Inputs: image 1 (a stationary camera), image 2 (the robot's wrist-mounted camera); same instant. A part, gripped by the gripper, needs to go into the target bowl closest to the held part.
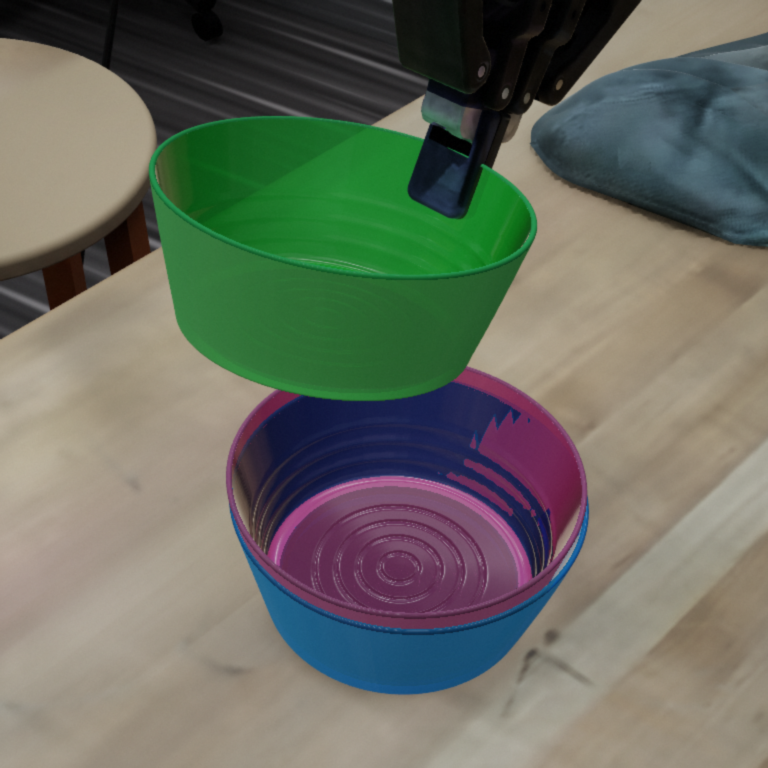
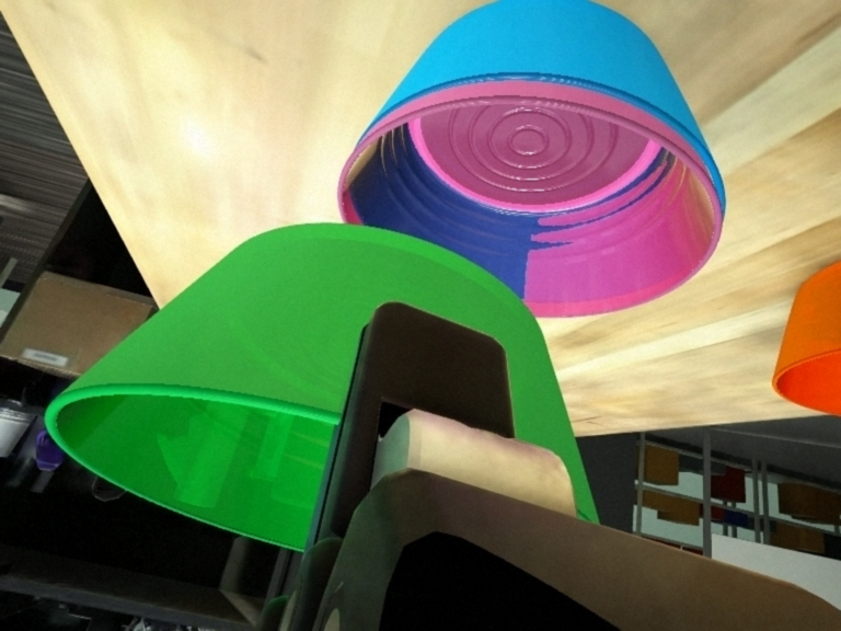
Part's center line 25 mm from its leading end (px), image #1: [335, 261]
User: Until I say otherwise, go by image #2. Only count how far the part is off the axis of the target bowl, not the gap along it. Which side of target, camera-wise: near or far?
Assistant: Near.
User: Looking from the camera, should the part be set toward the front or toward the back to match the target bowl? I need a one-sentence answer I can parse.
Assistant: It should be set toward the back.
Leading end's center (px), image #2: [379, 341]
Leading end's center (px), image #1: [323, 331]
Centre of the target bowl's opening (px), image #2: [510, 244]
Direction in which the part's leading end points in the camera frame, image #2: [0.17, -0.79, 0.59]
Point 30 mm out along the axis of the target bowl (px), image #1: [412, 408]
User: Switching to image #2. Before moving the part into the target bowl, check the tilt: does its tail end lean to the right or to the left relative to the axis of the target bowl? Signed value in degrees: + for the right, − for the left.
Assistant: 1
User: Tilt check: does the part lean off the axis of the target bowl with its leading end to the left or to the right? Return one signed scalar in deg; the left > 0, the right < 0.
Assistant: 1
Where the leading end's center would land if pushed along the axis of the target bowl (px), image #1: [319, 432]
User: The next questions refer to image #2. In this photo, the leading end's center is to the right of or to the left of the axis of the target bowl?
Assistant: Left
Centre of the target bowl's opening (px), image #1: [406, 475]
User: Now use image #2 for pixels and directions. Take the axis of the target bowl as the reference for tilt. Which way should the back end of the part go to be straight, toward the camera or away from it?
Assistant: Away from the camera, by 15°.
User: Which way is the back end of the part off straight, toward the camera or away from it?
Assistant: Toward the camera, by 15°.
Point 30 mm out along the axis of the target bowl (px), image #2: [497, 326]
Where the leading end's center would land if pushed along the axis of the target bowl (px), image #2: [412, 215]
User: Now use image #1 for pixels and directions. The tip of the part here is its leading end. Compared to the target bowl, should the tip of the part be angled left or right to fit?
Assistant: Right.
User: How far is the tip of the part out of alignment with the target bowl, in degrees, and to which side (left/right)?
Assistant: 6 degrees, left
